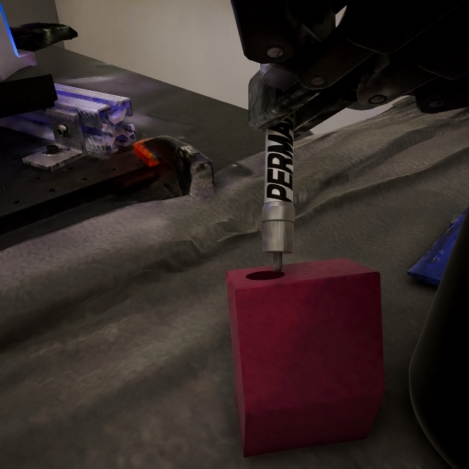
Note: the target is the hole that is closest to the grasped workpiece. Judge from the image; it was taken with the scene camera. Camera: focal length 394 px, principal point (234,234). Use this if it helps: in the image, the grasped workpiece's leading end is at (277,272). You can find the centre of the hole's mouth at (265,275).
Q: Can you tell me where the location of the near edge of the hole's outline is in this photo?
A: (265,280)
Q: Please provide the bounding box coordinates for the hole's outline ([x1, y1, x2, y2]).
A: [245, 270, 284, 280]
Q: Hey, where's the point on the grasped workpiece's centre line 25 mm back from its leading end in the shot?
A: (278,206)
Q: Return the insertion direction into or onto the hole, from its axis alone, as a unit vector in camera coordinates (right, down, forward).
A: [0.08, 0.99, 0.12]
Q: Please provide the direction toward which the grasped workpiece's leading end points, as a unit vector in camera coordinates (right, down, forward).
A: [-0.03, 0.99, -0.14]
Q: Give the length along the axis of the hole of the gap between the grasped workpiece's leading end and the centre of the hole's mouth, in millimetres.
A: 0.0
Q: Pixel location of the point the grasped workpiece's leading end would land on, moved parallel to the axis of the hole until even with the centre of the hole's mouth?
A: (277,272)
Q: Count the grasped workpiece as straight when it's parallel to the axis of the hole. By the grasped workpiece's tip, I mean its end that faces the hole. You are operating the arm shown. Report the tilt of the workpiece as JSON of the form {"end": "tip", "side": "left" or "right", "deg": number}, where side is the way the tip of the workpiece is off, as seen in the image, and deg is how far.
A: {"end": "tip", "side": "left", "deg": 5}
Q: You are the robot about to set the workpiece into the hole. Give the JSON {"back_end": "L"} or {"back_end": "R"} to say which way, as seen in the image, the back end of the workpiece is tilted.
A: {"back_end": "R"}
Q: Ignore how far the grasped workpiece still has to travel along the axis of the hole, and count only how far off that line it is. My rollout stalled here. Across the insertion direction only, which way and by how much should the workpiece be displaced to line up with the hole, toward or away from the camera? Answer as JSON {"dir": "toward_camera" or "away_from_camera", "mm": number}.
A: {"dir": "toward_camera", "mm": 2.7}
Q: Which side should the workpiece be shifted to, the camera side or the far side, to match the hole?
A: The camera side, 2.7 mm.
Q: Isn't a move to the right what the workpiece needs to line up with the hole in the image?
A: No
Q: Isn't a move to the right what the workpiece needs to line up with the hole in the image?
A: No
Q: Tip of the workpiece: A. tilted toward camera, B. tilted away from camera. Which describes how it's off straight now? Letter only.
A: A
